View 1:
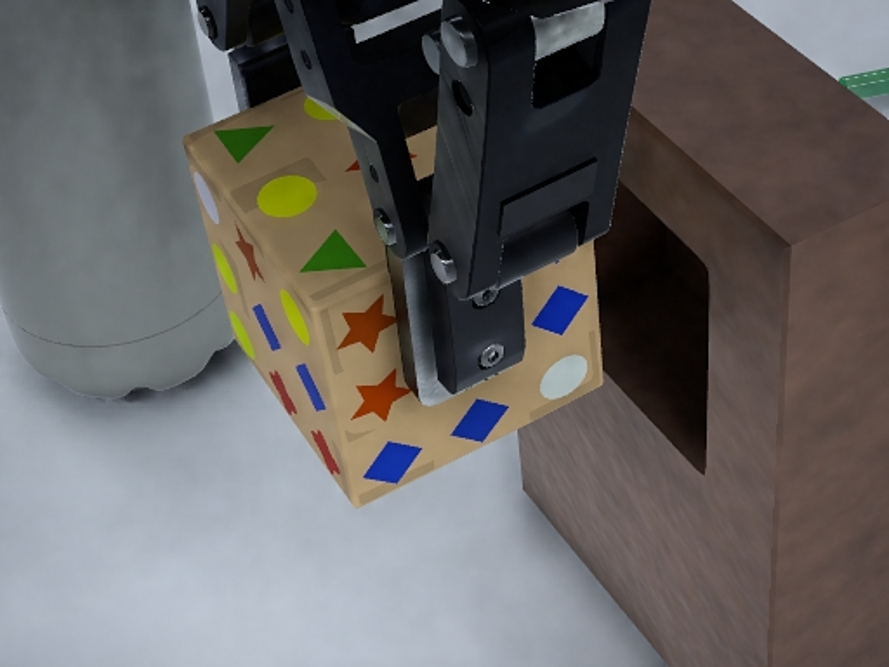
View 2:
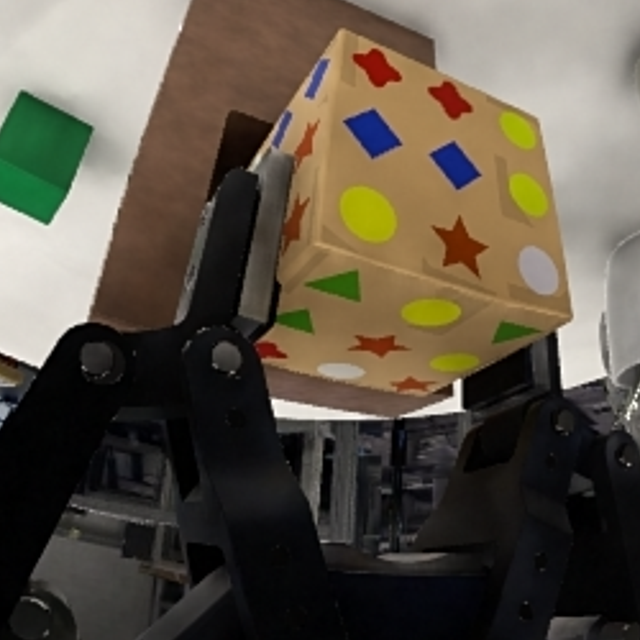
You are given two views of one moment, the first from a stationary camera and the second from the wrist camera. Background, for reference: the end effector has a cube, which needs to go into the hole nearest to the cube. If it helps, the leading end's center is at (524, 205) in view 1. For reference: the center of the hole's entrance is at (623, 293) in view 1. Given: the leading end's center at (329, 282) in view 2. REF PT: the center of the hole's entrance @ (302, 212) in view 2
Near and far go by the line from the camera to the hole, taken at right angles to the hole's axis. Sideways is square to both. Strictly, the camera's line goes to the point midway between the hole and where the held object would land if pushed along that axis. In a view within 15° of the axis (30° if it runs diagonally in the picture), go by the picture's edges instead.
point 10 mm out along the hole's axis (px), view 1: (581, 312)
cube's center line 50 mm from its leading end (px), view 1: (288, 316)
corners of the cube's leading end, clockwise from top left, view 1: (440, 24), (593, 175), (608, 385), (468, 230)
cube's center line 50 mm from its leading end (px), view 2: (443, 178)
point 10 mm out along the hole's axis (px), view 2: (316, 196)
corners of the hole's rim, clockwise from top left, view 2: (227, 107), (388, 165), (386, 322), (190, 271)
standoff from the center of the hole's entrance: 19.9 mm
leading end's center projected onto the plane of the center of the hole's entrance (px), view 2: (298, 307)
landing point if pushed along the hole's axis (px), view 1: (613, 167)

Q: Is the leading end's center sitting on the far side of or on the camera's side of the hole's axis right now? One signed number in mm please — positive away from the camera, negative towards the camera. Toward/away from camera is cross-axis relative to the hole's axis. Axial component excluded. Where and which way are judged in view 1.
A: -20.9

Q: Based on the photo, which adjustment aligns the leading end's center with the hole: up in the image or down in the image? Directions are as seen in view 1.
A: down

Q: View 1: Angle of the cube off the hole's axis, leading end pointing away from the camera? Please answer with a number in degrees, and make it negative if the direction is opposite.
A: -2

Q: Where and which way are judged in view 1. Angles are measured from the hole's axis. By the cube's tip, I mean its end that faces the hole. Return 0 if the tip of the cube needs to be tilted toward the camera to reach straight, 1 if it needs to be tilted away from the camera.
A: 1
